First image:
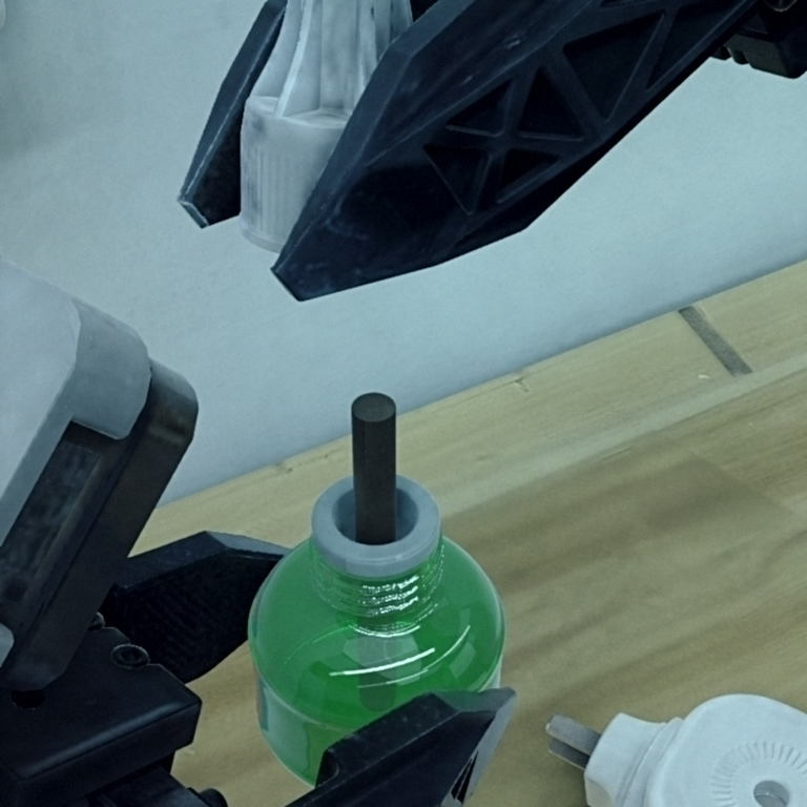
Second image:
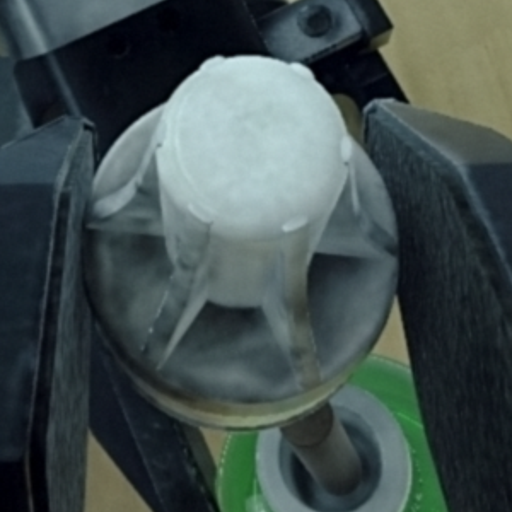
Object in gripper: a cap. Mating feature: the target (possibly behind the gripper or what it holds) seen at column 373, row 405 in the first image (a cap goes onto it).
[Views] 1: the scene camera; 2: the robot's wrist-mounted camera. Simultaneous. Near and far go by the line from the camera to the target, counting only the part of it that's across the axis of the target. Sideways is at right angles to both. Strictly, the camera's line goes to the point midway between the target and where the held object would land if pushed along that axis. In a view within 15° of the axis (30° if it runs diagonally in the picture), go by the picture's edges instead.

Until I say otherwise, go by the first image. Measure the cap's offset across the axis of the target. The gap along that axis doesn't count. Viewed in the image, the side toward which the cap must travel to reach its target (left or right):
Right
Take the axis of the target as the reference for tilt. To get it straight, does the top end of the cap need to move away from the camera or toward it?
Toward
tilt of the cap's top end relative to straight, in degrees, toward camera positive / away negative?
-16.0°
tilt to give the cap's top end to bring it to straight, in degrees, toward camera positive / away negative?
+16.0°
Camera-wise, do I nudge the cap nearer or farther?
farther
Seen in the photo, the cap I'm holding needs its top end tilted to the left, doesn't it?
Yes
